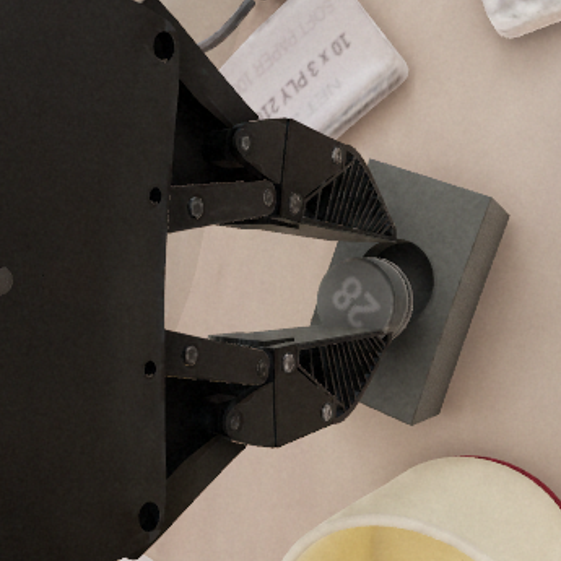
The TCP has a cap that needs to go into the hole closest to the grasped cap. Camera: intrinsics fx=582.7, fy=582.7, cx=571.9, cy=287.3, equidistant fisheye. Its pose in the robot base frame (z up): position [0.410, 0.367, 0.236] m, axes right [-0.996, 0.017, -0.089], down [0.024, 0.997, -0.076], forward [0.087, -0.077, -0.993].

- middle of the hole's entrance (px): (393, 281)
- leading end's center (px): (373, 300)
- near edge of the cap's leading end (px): (413, 308)
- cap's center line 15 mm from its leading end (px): (356, 301)
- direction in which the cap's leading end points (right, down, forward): [0.07, 0.00, 1.00]
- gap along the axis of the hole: 10 mm
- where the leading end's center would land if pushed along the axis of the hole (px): (384, 302)
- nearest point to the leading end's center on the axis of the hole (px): (382, 279)
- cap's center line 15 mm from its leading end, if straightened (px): (355, 298)
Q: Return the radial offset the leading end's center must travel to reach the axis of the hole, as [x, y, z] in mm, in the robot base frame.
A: [-3.4, -7.5, 0.0]
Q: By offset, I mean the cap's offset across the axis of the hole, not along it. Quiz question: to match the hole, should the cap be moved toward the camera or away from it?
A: Toward it
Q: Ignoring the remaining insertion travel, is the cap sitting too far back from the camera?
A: Yes.
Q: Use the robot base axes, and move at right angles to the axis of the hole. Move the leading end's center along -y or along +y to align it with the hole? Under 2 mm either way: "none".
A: -y
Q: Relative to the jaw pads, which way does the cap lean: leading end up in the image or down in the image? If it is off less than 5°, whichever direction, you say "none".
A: none
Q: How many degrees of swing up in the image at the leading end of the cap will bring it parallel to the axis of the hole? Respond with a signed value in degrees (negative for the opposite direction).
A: -4
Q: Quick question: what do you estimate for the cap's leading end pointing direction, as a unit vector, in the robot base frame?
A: [0.02, -0.08, -1.00]
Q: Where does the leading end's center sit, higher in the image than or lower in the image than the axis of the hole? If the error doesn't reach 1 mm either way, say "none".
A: lower
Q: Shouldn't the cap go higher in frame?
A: Yes
